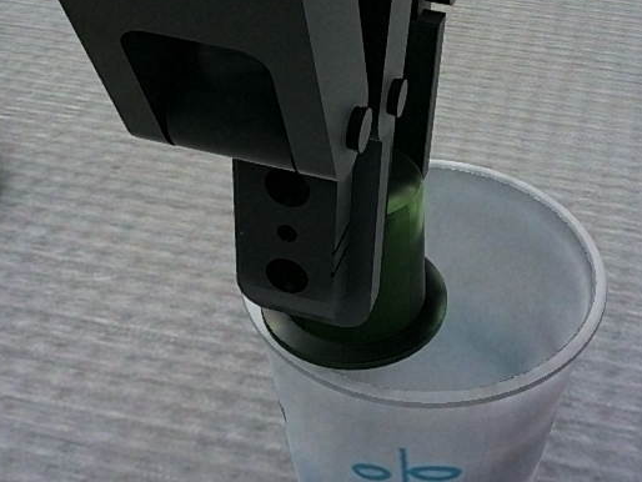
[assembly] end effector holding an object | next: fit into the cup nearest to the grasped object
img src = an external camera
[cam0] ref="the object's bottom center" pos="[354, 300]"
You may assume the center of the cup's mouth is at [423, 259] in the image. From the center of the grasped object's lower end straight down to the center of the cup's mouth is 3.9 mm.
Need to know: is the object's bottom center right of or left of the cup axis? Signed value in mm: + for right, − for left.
-13.0

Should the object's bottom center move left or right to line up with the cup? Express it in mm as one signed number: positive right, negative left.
13.0

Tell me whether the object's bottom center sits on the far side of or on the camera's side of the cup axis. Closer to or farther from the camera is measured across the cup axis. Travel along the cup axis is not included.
Camera's side

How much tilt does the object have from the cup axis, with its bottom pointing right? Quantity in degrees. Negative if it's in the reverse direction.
0

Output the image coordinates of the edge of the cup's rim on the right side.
[591, 264]

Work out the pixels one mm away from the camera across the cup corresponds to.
3.2

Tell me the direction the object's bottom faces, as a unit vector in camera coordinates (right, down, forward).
[-0.03, 0.85, 0.53]

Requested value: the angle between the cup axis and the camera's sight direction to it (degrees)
49 deg

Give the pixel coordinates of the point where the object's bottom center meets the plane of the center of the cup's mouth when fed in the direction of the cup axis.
[354, 316]

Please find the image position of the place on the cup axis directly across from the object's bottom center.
[424, 244]

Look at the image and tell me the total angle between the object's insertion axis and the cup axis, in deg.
0 deg
